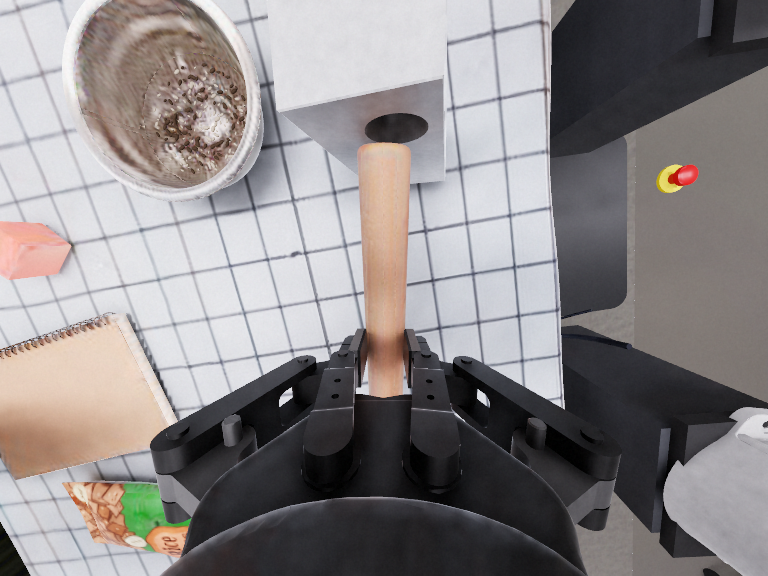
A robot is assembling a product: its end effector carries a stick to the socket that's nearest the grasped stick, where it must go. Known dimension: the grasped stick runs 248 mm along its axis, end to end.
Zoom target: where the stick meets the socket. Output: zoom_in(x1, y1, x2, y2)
zoom_in(290, 50, 580, 340)
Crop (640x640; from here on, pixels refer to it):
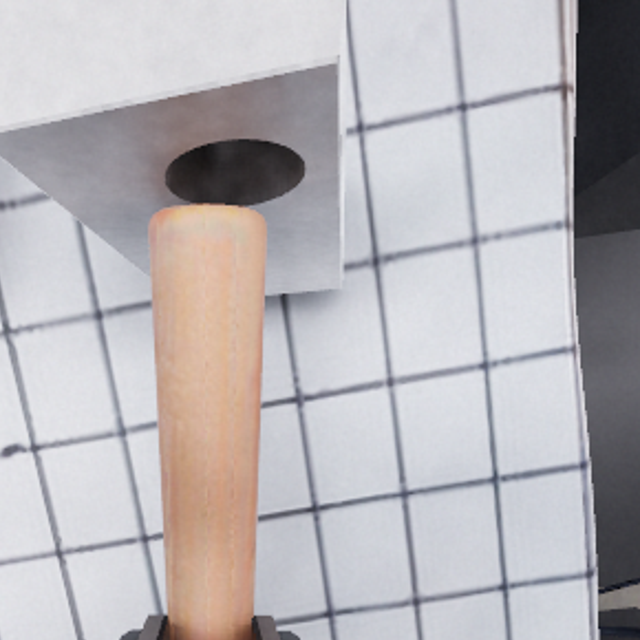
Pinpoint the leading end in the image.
(206, 211)
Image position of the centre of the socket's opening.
(234, 177)
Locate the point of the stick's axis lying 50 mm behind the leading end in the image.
(208, 429)
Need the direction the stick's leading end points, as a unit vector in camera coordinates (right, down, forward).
[-0.01, -0.92, -0.39]
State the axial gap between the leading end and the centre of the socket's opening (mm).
4.5 mm
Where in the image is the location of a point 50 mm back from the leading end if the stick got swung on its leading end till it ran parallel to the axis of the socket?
(211, 434)
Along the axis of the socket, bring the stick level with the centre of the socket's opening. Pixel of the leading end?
(206, 189)
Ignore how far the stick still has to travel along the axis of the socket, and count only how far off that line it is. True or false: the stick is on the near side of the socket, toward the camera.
False
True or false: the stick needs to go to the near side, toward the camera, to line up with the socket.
True
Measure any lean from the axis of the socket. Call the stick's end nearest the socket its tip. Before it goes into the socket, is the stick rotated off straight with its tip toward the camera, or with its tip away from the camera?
It's rotated with its tip toward the camera.
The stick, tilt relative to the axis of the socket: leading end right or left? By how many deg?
right, 1°
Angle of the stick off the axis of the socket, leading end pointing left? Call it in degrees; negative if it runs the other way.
-1
